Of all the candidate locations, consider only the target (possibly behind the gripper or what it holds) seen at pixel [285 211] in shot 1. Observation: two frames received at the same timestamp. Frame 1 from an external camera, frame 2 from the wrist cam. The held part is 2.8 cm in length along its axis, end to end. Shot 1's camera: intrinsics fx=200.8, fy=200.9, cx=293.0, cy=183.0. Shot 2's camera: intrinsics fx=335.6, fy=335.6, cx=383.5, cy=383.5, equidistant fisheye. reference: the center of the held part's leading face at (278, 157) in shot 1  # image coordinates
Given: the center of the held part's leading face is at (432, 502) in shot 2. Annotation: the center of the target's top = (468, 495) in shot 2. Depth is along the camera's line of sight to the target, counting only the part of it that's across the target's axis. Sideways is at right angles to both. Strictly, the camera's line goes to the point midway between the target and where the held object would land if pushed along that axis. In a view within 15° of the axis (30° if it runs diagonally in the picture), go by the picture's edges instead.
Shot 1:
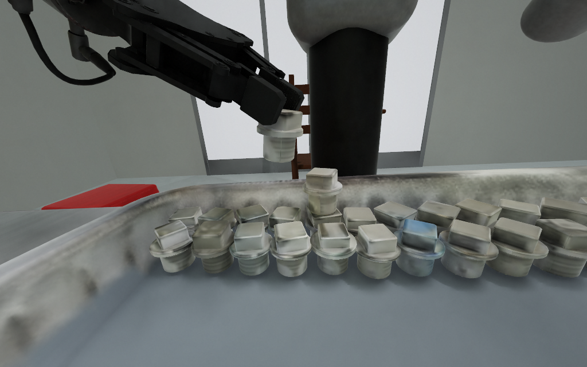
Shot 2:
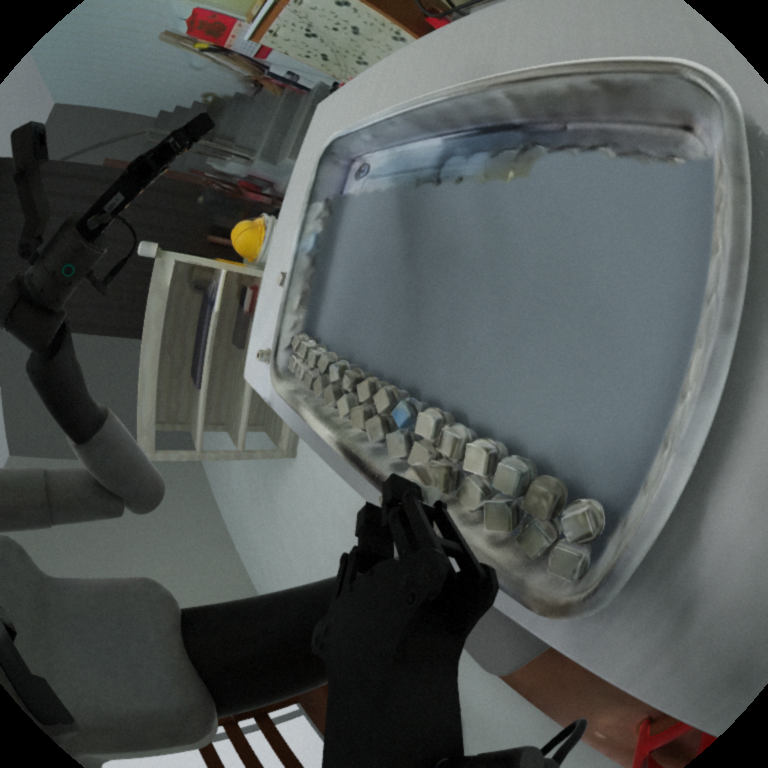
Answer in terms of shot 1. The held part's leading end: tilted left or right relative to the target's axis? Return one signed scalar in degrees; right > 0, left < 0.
-7.4
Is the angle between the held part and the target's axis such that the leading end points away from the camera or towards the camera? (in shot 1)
Away
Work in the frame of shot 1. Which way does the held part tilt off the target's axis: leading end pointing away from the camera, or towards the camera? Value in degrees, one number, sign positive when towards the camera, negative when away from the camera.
-5.8
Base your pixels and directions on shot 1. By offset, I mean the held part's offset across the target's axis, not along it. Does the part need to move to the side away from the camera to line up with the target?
Yes
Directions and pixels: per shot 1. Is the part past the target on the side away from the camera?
No
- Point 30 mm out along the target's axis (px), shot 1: (282, 171)
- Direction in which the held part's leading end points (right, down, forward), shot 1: [-0.08, 0.90, 0.42]
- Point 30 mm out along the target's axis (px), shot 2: (439, 504)
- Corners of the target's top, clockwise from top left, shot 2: (467, 476), (485, 495), (470, 514), (453, 495)
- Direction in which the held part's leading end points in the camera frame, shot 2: [0.81, 0.19, 0.56]
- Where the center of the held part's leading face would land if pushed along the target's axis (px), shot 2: (472, 490)
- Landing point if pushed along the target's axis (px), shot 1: (283, 214)
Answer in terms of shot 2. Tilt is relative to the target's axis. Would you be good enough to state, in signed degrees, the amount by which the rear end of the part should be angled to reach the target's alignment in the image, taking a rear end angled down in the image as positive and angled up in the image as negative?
+9.1°
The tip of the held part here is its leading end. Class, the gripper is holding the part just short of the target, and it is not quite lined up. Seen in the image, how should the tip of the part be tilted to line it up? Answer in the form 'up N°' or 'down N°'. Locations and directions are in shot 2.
up 9.1°
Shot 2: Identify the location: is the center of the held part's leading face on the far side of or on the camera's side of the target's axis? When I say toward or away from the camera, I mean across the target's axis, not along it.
Camera's side
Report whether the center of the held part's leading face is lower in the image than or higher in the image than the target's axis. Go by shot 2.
Higher
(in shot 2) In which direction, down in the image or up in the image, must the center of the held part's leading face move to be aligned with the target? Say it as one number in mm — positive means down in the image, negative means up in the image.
+2
